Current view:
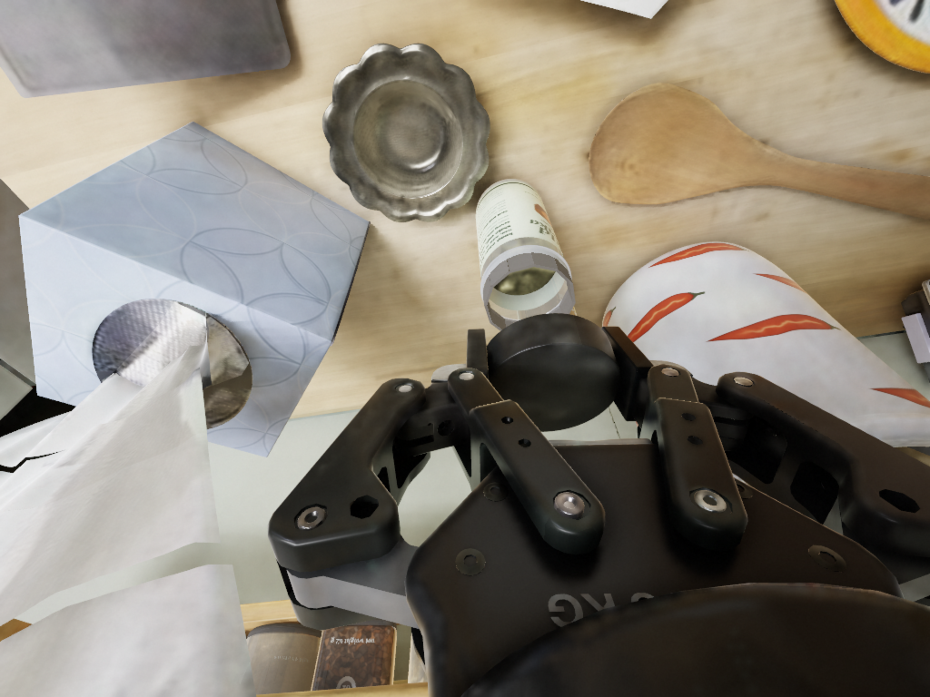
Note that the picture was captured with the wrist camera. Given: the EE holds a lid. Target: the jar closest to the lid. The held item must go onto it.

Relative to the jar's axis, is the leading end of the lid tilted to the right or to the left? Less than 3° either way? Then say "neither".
neither
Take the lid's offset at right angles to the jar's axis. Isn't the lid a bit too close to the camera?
Yes
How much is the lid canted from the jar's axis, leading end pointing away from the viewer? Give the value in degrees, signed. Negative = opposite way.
-1
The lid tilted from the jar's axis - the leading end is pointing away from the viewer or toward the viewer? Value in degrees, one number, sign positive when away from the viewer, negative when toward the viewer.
-1
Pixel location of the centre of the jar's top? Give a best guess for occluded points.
(529, 304)
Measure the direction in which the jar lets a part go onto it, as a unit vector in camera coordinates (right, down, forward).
[-0.02, -0.68, 0.73]
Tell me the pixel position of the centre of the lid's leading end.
(545, 363)
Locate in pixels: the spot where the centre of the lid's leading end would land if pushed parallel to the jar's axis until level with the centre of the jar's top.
(527, 291)
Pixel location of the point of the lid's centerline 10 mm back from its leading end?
(549, 382)
